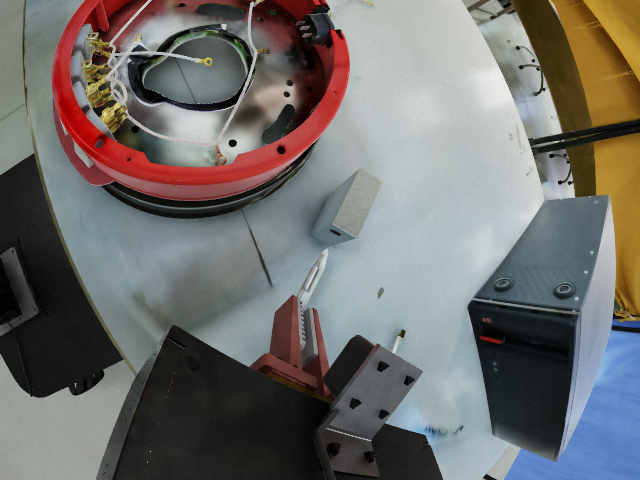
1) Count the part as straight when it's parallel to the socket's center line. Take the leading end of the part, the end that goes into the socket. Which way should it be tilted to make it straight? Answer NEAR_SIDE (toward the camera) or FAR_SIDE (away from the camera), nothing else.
NEAR_SIDE
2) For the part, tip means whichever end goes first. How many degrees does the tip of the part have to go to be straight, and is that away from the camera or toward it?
11°, toward the camera
